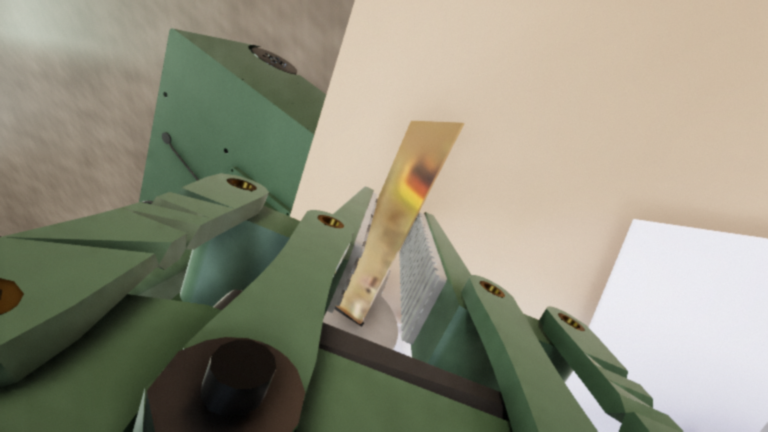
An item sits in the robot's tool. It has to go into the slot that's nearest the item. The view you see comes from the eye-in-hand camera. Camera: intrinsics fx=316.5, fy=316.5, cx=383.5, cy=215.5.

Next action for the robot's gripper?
Swing the item's tail end 5.8 degrees nearer to the camera, pivoting on its leading end. Roll it 11.4 degrees anticlockwise, as seen from its tail end. Then slide it straight in.
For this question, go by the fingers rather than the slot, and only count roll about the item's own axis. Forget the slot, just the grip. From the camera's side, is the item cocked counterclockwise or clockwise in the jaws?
clockwise
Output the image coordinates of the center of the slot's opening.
(347, 314)
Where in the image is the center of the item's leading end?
(347, 313)
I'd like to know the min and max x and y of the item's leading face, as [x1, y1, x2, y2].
[332, 302, 362, 325]
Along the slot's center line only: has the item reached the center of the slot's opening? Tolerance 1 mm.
yes
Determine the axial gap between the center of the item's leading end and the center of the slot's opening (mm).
0.7
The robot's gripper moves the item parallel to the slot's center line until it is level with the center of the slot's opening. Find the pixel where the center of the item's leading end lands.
(346, 314)
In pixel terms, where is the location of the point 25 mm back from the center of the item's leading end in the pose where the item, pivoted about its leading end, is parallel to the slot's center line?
(363, 280)
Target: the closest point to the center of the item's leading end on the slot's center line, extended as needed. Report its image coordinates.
(347, 313)
